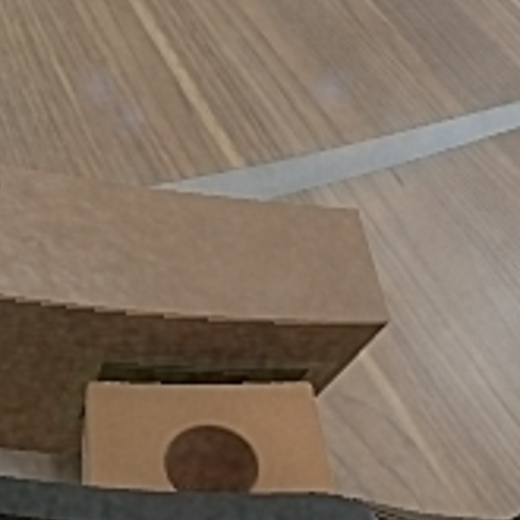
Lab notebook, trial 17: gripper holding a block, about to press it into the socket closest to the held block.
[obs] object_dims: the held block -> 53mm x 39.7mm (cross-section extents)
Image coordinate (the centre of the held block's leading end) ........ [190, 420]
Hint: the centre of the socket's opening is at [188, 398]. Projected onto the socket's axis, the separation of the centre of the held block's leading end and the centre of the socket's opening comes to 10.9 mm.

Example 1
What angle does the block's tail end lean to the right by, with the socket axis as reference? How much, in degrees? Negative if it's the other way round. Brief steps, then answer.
Leading end at [190, 420]
10 mm back along its center line: [194, 454]
If it were straight, that would be at [194, 456]
The difference has a component of 0.1 px to the left
At about 4.11 px/mm, that's 0.1 / 4.11 = 0.0 mm
Its tail end leans asin(0.0 / 10) = 0° that way
Answer: 0
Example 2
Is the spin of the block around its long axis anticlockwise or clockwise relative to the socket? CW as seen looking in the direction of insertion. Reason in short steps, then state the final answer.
Across its leading end, its midline runs from [84, 418] to [292, 417]
Matched to the socket, that would run from [85, 411] to [288, 423]
So it's rolled about 7° anticlockwise
Answer: anticlockwise
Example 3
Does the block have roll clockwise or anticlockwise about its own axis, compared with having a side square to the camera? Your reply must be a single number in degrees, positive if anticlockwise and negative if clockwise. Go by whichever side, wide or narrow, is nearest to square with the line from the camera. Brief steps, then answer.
Across its leading end, its midline runs from [84, 418] to [292, 417]
Square to the camera, that would run from [85, 426] to [294, 409]
So it's rolled about 10° clockwise
Answer: -10
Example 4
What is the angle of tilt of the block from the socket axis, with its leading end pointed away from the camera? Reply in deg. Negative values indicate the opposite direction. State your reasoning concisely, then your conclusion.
If it were straight, the block would be seen about 69° from end-on
It's seen about 63° from end-on
Its tail end leans 69 - 63 = 6° nearer to the camera, so its leading end points further from the camera
Answer: 6
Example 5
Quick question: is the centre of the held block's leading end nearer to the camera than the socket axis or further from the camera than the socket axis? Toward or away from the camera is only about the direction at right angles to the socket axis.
nearer
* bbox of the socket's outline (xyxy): [77, 361, 310, 425]
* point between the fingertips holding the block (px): [209, 516]
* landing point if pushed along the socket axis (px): [186, 382]
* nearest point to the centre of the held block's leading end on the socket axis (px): [192, 434]
